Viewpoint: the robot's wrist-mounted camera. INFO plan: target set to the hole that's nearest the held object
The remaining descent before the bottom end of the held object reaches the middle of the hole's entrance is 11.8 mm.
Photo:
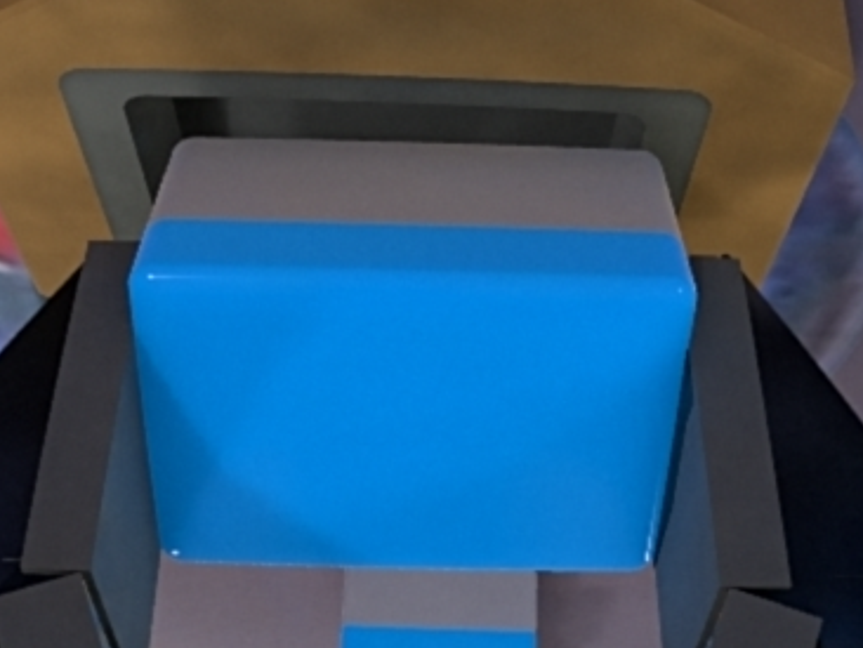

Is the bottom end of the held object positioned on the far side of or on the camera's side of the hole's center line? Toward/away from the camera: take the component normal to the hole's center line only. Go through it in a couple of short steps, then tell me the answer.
Leading end at (413,285), hole at (385,203)
Gap along the axis ≈ 11.8 mm
Pushed straight in, it lands at (418,193)
Its miss has a component of 11.0 px towards the camera
Scale that way ≈ 4.5 px/mm
Offset = 11.0 / 4.5 = 2.4 mm
Answer: Camera's side
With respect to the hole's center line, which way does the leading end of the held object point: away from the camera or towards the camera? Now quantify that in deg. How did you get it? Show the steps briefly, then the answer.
If it were straight, the held object would be seen about 62° from end-on
It's seen about 33° from end-on
Its tail end leans 62 - 33 = 29° towards the camera, so its leading end points away from the camera
Answer: Away, 29°
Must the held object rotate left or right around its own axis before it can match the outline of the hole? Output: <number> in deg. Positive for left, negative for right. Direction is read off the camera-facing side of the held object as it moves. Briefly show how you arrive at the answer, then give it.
Across its leading end, its midline runs from (182,279) to (644,291)
Matched to the hole, that would run from (182,280) to (644,290)
So it's rolled about 0°
Answer: 0
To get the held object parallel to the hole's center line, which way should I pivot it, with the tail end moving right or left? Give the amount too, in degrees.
0°
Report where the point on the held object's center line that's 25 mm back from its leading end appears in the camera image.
(409,426)
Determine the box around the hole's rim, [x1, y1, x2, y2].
[119, 94, 649, 293]
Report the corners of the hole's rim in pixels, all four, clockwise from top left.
(119,94), (649,114), (603,293), (174,276)
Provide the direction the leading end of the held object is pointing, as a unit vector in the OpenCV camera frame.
[-0.05, -0.56, 0.83]
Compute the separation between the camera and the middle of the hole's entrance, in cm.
16.4 cm
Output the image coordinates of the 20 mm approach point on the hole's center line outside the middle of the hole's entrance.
(375,360)
